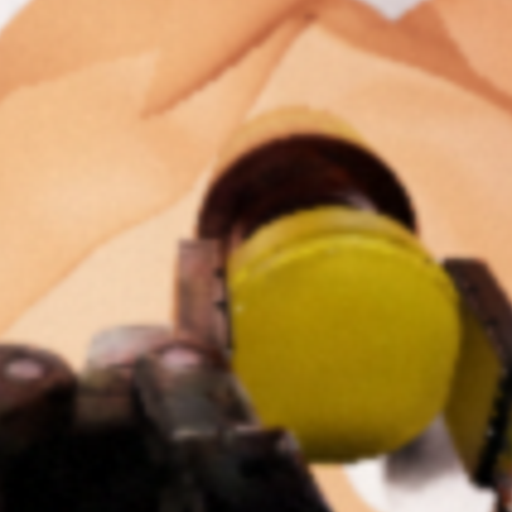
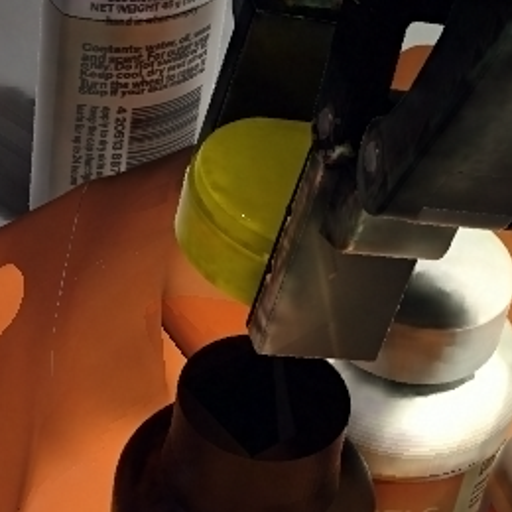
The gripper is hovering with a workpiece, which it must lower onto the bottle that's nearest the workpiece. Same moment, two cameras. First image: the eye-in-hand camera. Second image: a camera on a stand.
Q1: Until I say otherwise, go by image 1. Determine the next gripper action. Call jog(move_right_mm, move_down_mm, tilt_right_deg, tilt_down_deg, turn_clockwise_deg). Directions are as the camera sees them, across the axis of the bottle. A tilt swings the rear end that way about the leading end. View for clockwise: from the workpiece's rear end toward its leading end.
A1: jog(-0.7, 0.1, -4, -10, 0)
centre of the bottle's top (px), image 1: (313, 273)
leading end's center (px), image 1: (328, 322)
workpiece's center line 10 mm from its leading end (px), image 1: (337, 350)
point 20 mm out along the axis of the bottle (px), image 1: (318, 299)
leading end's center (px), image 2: (290, 249)
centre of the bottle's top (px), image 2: (264, 396)
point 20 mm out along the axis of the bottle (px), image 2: (279, 317)
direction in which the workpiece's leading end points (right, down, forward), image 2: [-0.30, 0.76, 0.57]
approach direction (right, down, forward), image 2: [-0.17, 0.70, 0.70]
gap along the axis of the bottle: 35.2 mm
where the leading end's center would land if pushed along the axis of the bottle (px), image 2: (262, 393)
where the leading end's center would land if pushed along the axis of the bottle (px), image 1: (317, 272)
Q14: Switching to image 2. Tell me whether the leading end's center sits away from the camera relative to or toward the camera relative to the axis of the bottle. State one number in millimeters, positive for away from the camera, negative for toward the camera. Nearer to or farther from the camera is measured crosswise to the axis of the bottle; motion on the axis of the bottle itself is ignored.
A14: 0.6
